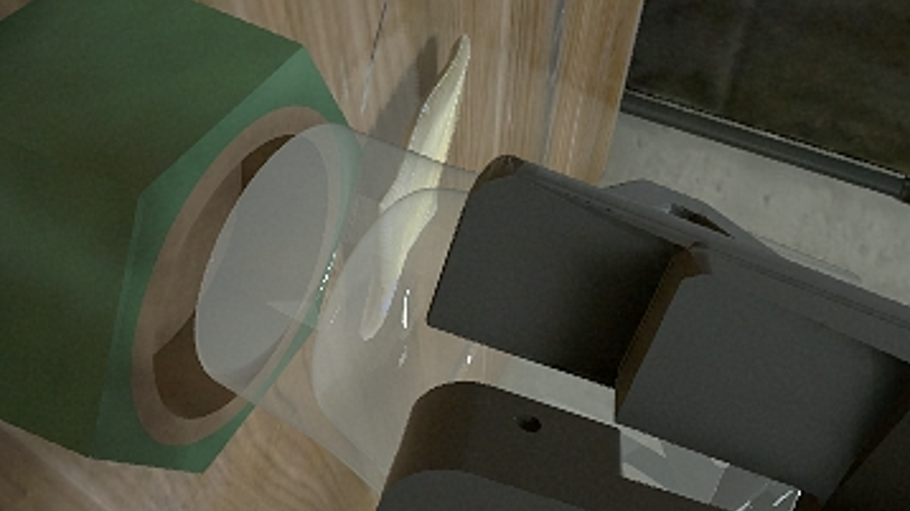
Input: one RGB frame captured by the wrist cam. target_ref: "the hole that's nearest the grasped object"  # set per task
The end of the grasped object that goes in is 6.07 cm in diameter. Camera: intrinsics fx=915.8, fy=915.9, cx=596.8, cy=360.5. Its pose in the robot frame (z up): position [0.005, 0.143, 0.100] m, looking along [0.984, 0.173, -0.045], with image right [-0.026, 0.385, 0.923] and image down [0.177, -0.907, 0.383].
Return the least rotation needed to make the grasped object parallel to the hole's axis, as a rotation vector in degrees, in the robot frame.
[-3, 0, 0]

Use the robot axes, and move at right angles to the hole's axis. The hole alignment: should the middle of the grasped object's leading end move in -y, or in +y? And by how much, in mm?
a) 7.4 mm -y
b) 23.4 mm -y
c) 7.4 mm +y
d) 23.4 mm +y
a

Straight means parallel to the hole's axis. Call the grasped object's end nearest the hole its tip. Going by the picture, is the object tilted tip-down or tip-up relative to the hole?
tip-up

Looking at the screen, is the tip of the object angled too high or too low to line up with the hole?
Too high

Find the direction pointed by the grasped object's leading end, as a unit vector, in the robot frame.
[0.00, 0.06, -1.00]

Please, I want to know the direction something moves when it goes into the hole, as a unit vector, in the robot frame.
[0.00, 0.00, -1.00]
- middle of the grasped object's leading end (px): [280, 251]
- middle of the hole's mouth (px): [251, 279]
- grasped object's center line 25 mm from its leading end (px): [388, 304]
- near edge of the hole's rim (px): [179, 253]
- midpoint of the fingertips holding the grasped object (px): [585, 381]
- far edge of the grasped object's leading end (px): [325, 273]
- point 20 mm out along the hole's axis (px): [340, 316]
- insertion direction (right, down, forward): [-0.92, -0.38, 0.04]
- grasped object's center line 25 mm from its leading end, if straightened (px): [391, 298]
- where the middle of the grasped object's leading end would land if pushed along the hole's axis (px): [265, 246]
